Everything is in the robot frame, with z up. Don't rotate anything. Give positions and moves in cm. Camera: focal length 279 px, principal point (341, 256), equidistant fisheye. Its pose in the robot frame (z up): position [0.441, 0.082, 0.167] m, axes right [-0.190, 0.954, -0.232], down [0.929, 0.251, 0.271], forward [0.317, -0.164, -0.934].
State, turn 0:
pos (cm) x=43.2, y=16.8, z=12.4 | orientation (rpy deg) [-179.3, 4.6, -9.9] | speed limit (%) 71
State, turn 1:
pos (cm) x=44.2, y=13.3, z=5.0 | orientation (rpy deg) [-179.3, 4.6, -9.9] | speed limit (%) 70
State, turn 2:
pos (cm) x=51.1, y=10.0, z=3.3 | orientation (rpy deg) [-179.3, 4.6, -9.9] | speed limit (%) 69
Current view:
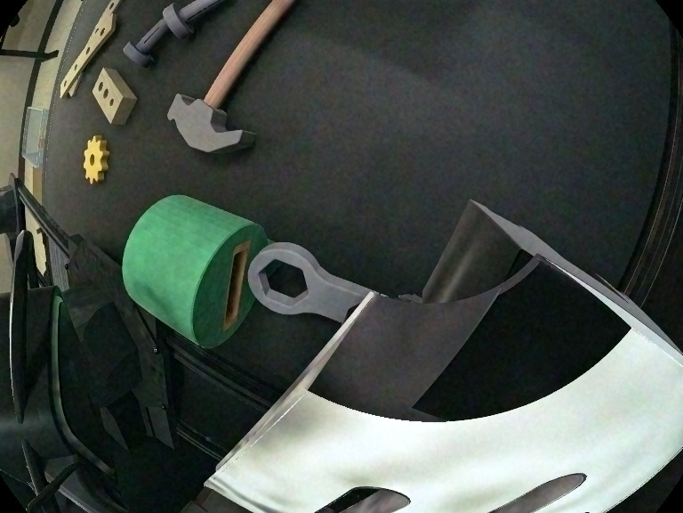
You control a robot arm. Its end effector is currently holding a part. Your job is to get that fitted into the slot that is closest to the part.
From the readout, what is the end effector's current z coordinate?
3.3

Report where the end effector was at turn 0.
x=43.2, y=16.8, z=12.4

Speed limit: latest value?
69%

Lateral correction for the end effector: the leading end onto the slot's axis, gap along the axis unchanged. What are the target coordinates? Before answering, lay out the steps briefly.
Now at x=51.1, y=10.0, z=3.3
Move by x=0.9, y=-0.1, z=1.0
x: 51.1 + 0.9 = 52.0
y: 10.0 - 0.1 = 9.9
z: 3.3 + 1.0 = 4.3
So: x=52.0, y=9.9, z=4.3

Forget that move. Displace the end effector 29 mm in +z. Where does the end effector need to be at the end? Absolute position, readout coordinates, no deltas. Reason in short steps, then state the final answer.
Now at x=51.1, y=10.0, z=3.3
Move by x=0.0, y=0.0, z=2.9
x: 51.1 + 0.0 = 51.1
y: 10.0 + 0.0 = 10.0
z: 3.3 + 2.9 = 6.2
So: x=51.1, y=10.0, z=6.2
